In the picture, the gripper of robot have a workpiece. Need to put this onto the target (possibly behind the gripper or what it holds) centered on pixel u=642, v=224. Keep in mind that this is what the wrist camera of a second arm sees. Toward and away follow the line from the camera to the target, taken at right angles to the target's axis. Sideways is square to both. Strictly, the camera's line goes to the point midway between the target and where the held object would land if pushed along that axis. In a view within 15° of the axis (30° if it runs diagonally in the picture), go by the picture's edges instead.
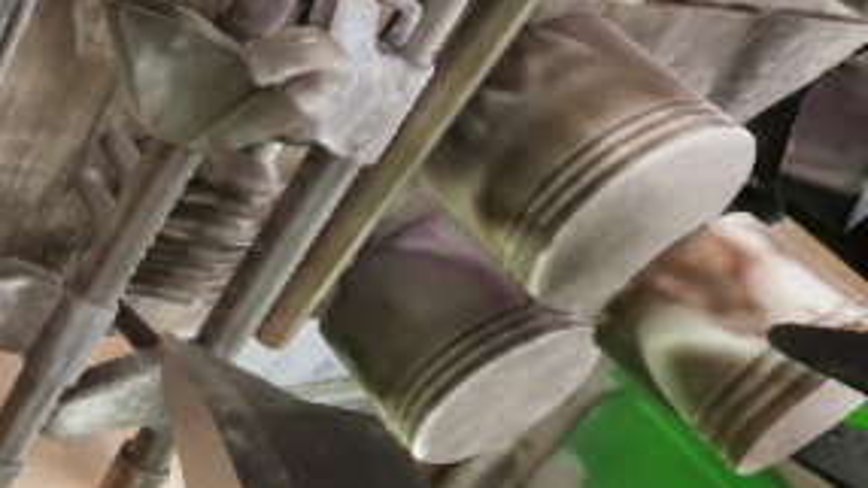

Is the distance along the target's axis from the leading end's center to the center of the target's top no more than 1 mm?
no

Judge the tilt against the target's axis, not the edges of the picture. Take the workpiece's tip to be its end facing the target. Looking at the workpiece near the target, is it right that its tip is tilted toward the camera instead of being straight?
Yes

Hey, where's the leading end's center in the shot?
(670, 281)

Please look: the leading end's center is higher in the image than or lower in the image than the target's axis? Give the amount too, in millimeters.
lower, 6.5 mm

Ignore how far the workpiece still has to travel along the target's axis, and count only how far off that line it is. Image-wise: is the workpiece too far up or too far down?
Too far down

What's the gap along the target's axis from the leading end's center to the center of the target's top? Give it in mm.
20.4 mm

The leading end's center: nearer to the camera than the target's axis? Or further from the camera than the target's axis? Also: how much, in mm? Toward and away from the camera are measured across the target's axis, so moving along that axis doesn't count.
Unclear from this view: probably between 12.0 mm nearer and 1.0 mm nearer. A closer look or another angle would help.

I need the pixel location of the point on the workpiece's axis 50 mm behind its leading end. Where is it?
(819, 404)

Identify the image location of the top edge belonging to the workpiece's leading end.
(750, 214)

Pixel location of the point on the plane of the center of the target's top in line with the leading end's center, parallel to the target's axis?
(621, 235)

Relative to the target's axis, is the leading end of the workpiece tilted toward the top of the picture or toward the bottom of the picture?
down

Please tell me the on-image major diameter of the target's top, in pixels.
274 px

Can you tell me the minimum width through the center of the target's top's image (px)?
96 px

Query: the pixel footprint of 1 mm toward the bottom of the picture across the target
3.5
